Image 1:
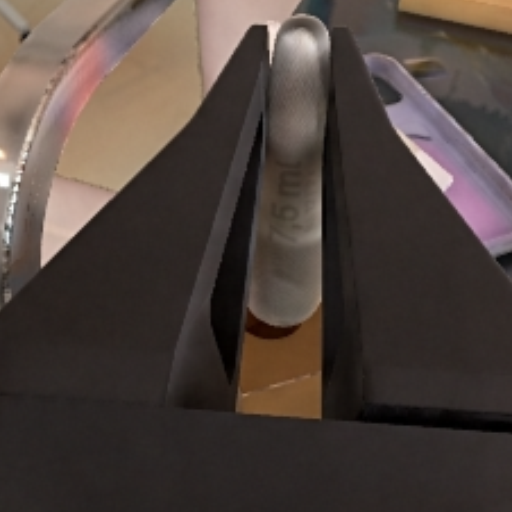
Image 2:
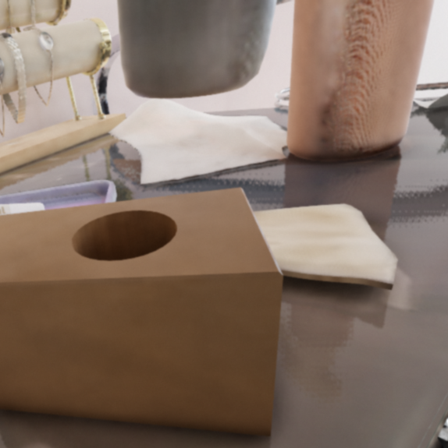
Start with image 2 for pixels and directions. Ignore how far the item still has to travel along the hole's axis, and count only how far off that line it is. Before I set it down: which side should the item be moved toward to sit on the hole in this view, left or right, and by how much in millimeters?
Left, 15.5 millimeters
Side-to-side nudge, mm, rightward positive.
-15.5 mm
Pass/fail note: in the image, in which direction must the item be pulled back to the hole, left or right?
Left
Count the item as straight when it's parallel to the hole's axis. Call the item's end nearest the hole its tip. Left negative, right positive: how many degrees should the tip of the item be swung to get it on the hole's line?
6.6°
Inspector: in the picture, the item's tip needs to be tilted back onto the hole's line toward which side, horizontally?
Right
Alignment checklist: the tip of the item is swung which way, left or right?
left
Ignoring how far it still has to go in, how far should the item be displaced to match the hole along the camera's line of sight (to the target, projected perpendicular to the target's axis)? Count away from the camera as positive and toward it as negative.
+3.8 mm
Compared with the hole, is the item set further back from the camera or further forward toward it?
Further forward
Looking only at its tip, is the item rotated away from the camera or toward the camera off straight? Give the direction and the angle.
Away from the camera, 3.3°
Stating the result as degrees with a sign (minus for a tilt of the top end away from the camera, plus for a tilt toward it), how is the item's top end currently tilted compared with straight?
+3.3°
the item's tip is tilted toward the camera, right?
no
